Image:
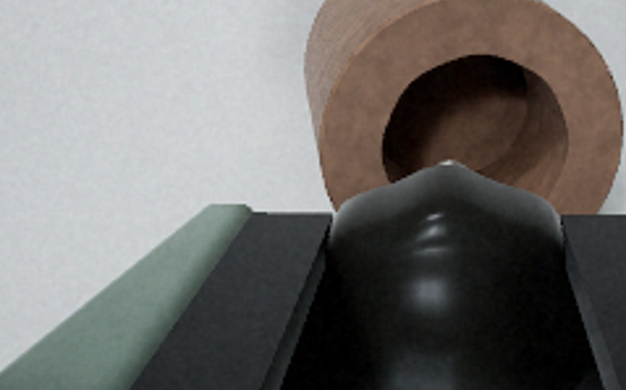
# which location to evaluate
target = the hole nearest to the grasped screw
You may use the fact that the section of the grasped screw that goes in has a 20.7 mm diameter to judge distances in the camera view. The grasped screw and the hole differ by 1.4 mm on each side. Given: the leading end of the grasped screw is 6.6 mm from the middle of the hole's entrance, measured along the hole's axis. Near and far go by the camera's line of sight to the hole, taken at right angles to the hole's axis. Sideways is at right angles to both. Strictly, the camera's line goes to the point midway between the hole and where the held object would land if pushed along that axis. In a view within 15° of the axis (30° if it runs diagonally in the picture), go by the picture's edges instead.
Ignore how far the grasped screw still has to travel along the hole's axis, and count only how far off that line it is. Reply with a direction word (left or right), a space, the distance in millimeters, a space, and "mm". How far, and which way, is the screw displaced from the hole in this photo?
left 5 mm
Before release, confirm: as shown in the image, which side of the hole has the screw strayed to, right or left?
Left
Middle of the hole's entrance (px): (476, 148)
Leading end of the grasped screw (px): (449, 182)
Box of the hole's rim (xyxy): [381, 53, 569, 236]
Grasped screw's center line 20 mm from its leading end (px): (448, 267)
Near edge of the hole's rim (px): (431, 66)
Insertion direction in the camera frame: [-0.22, -0.38, 0.90]
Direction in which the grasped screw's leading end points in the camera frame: [-0.04, -0.48, 0.88]
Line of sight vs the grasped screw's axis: 25.5°
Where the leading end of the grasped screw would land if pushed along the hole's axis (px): (440, 164)
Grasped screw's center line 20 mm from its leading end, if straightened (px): (483, 249)
